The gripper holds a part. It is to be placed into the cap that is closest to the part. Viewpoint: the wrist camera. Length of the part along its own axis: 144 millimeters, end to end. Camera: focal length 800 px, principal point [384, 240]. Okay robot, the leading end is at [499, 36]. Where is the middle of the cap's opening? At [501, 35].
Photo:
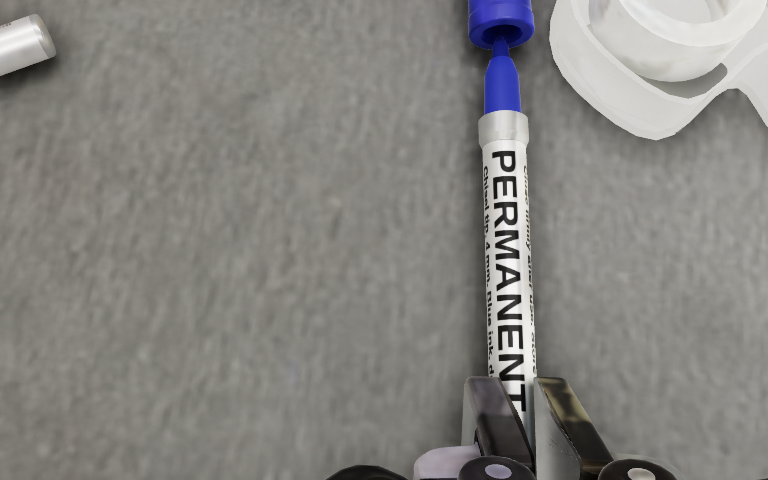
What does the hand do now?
Tilt the part's rear end 5 degrees away from the camera, pivoting on its leading end. Then slide it straight in.

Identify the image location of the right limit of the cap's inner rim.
[521, 33]

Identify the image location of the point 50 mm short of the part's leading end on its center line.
[507, 230]

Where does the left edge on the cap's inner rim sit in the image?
[481, 37]

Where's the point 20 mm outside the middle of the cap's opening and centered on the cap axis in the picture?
[507, 111]

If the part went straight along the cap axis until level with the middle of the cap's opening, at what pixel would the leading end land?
[499, 35]

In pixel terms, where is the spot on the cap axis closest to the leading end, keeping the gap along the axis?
[501, 36]

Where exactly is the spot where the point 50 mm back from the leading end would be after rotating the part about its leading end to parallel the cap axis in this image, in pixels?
[514, 235]
